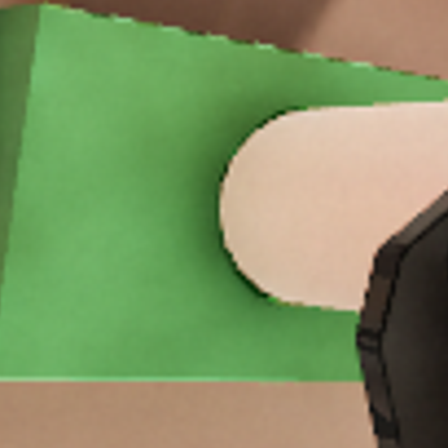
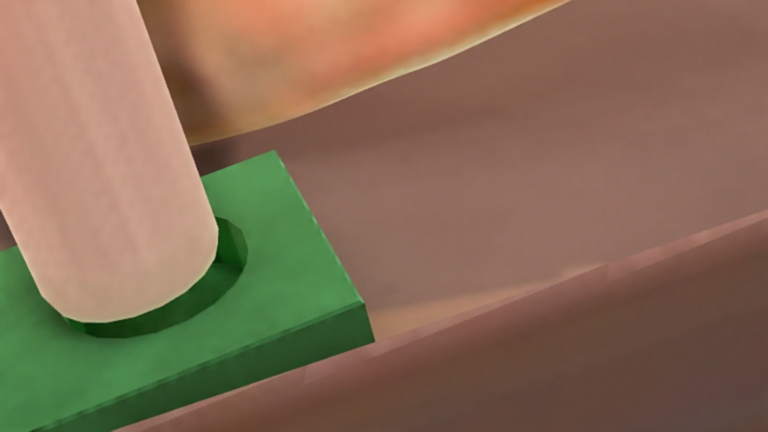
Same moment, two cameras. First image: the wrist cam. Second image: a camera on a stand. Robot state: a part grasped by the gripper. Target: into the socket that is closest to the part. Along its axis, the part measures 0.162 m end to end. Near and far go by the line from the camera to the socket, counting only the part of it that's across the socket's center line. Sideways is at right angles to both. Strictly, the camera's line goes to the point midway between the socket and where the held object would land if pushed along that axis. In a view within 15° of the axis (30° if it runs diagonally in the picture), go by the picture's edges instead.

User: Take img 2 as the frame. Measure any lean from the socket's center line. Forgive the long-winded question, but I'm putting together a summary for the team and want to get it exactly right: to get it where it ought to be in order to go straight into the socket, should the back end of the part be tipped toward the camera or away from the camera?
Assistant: Toward
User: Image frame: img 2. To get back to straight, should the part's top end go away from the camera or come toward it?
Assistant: Toward
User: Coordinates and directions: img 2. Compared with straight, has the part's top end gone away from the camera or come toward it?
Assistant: Away
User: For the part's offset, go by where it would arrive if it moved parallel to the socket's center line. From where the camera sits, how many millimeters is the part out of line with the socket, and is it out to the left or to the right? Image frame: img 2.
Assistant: 3.0 mm, to the left
